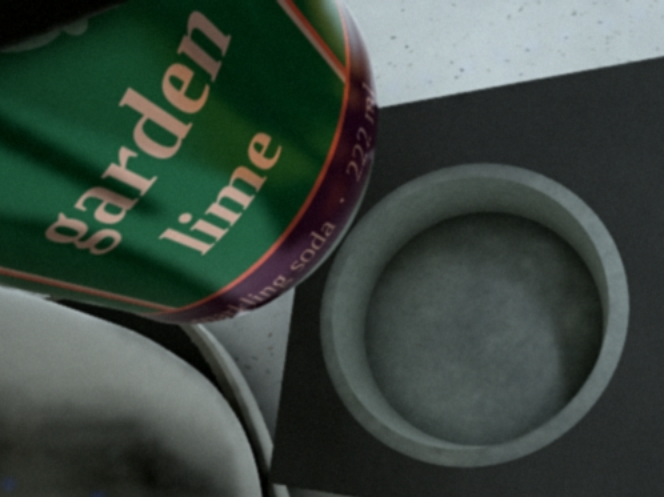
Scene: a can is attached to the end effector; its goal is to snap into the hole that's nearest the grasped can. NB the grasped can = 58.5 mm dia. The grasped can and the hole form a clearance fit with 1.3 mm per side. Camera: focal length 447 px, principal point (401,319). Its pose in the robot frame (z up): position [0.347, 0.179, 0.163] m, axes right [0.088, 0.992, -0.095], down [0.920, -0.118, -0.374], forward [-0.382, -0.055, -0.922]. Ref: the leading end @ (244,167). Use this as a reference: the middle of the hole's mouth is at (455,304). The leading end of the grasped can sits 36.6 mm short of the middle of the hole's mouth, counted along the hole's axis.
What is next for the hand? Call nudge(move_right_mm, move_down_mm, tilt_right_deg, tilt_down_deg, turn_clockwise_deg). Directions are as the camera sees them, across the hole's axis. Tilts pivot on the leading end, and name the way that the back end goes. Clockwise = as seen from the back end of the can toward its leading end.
nudge(28.6, 18.4, 1, -5, 0)
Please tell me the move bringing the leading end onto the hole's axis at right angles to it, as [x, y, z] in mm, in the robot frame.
[22.0, 25.5, 4.6]
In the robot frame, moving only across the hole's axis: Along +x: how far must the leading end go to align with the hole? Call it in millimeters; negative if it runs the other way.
22.0
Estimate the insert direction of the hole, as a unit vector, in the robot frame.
[-0.11, 0.27, -0.96]
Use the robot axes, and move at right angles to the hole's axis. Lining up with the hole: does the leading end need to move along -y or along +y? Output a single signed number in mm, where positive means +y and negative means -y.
25.5
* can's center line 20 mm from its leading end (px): (143,100)
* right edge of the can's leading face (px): (379,132)
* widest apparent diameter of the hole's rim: 283 px
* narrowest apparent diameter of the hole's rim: 265 px
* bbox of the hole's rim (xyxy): [332, 177, 609, 448]
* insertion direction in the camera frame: [0.35, 0.22, 0.91]
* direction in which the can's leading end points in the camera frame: [0.36, 0.14, 0.92]
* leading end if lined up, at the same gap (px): (395,240)
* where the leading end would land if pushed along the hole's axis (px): (342,244)
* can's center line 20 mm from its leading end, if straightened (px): (146,88)
